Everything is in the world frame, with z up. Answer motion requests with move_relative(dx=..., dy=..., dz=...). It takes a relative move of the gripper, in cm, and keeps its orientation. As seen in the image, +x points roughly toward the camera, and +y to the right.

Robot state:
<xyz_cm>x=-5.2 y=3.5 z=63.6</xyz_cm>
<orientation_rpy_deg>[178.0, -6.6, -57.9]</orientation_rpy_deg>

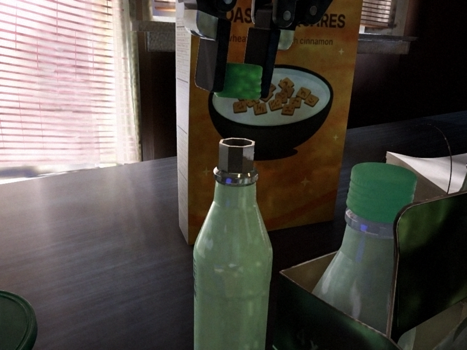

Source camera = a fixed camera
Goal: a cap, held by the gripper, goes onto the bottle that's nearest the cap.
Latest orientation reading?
[178.0, -6.6, -57.9]
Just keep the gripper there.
move_relative(dx=0.0, dy=0.0, dz=0.0)
